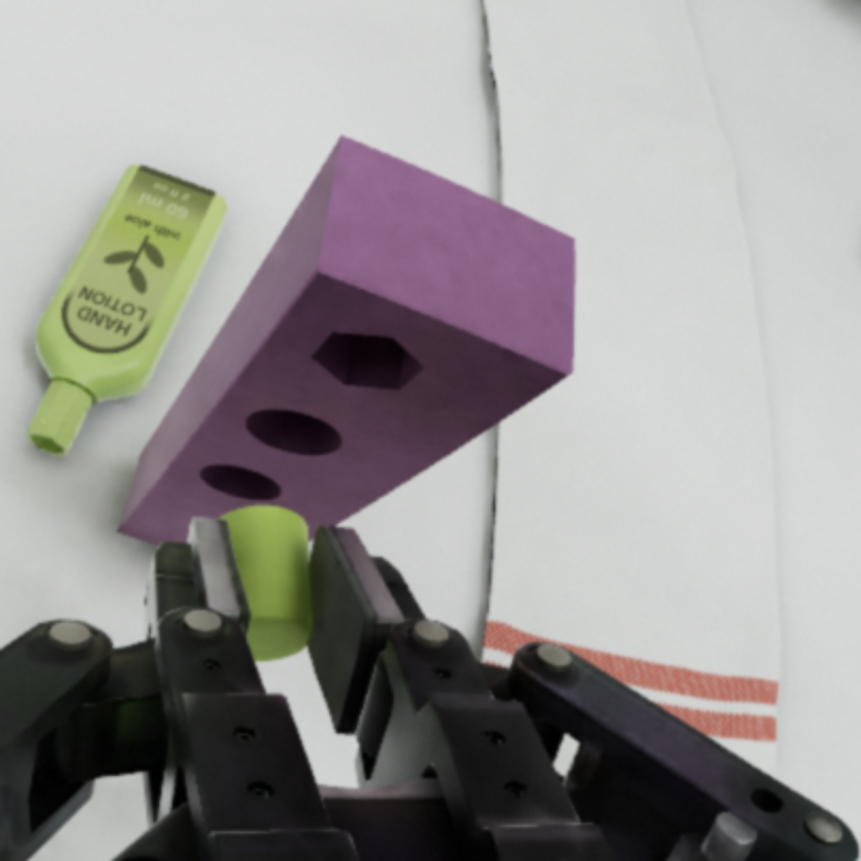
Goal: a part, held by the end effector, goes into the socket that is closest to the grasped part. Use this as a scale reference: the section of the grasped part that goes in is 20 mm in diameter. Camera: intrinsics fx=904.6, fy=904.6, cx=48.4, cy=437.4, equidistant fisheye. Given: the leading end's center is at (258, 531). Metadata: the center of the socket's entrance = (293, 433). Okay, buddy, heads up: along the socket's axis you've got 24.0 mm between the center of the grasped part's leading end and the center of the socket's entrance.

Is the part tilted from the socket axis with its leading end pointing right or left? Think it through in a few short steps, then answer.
Leading end at (258, 531)
20 mm back along its center line: (263, 622)
If it were straight, that would be at (233, 628)
The difference has a component of 27.4 px right
At about 5.27 px/mm, that's 27.4 / 5.27 = 5.2 mm
Its tail end leans asin(5.2 / 20) = 15° that way, so its leading end points left
Final answer: left

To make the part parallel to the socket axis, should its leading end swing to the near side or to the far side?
near side

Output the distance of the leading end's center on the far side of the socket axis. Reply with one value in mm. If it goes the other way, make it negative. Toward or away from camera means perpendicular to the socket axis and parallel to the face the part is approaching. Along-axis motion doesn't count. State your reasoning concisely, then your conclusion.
Leading end at (258, 531), socket at (293, 433)
Gap along the axis ≈ 24.0 mm
Pushed straight in, it lands at (283, 423)
Its miss has a component of 7.0 px to the near side
Scale that way ≈ 2.02 px/mm
Offset = 7.0 / 2.02 = 3.5 mm
Final answer: -3.5
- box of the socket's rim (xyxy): [245, 409, 341, 455]
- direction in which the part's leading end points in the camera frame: [0.07, -0.78, 0.62]
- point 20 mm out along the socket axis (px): (273, 521)
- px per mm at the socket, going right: 4.7
